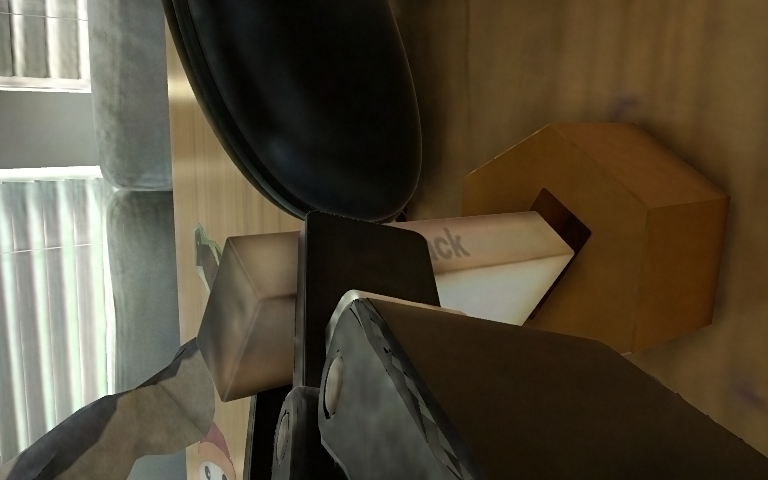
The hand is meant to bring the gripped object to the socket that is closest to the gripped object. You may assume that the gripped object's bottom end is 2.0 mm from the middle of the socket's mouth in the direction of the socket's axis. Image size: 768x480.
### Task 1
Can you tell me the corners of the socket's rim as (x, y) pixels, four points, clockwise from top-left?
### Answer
(543, 186), (592, 232), (531, 321), (491, 274)
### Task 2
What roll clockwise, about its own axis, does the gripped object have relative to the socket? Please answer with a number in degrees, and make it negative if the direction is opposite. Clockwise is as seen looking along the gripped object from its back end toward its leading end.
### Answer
2
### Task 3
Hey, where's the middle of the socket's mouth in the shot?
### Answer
(537, 255)
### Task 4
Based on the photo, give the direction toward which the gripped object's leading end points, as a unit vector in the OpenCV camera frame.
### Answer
[0.80, -0.08, 0.60]
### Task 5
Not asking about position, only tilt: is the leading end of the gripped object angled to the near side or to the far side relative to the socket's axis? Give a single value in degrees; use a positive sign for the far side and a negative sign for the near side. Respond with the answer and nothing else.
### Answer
0
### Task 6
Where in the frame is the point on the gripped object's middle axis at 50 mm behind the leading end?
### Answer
(350, 301)
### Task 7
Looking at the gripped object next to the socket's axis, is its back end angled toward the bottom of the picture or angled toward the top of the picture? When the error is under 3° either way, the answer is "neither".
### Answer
neither
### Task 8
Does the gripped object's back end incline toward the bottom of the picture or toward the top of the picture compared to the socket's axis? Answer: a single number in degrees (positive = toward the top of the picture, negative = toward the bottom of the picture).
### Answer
1
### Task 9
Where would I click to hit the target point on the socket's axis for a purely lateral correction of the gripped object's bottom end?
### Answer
(531, 256)
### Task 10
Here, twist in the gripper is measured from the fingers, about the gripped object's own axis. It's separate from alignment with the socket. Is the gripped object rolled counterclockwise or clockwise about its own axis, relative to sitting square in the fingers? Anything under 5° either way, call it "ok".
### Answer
ok
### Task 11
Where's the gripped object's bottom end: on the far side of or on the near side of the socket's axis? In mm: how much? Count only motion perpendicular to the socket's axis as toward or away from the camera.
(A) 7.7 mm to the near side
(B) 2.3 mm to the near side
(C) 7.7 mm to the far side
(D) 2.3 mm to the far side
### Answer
D
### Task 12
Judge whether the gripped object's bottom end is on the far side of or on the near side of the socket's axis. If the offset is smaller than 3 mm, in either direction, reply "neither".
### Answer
neither
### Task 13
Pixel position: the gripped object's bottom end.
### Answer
(527, 271)
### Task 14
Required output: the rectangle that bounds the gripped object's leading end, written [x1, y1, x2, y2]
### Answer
[484, 209, 577, 331]
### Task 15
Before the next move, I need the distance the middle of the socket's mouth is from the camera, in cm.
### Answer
15.5 cm
